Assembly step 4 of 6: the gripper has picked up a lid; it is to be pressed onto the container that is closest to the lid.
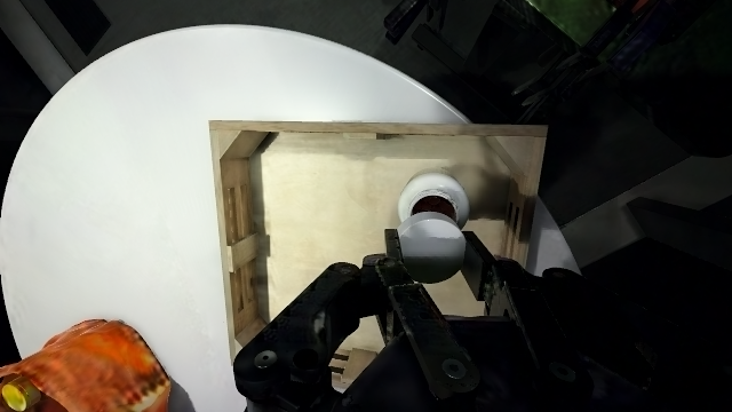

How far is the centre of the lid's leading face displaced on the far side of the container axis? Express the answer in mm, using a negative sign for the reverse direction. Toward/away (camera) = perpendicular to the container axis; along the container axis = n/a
5.1
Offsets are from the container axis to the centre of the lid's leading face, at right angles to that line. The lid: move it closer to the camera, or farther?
Closer
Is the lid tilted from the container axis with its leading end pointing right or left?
left
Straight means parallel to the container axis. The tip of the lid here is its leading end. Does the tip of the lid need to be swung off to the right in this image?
Yes.
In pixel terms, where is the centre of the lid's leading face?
(427, 243)
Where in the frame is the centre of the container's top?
(432, 216)
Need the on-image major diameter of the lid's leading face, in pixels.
70 px
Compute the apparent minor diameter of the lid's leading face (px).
62 px
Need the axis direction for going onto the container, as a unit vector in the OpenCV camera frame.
[0.21, -0.21, 0.95]
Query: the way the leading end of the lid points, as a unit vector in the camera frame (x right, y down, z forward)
[0.02, -0.32, 0.95]
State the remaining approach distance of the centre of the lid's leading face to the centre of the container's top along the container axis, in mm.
Hard to tell from nearly end-on: probably 33 to 56 mm. A side view would help.
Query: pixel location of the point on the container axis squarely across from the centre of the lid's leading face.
(433, 235)
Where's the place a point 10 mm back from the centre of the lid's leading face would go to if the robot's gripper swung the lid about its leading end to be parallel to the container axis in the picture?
(427, 249)
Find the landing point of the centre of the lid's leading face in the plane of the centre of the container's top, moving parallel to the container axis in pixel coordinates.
(427, 223)
